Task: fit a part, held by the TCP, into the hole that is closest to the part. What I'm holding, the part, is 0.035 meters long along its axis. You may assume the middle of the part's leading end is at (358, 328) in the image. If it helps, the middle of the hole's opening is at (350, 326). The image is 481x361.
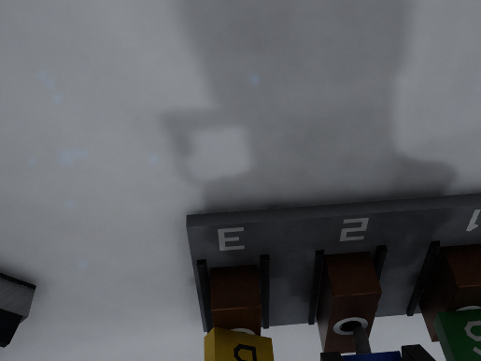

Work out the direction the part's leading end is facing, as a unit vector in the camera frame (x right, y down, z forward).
[-0.08, -0.76, 0.64]
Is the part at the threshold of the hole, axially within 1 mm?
yes
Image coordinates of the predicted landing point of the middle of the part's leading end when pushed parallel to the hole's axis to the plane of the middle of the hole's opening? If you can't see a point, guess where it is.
(358, 326)
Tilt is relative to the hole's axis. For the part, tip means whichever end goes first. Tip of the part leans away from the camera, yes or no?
No
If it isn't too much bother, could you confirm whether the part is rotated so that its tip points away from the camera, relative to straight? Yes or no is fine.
No
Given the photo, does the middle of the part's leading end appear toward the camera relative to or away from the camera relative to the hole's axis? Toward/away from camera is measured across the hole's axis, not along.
away
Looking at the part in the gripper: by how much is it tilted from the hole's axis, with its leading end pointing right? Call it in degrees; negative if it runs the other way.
2
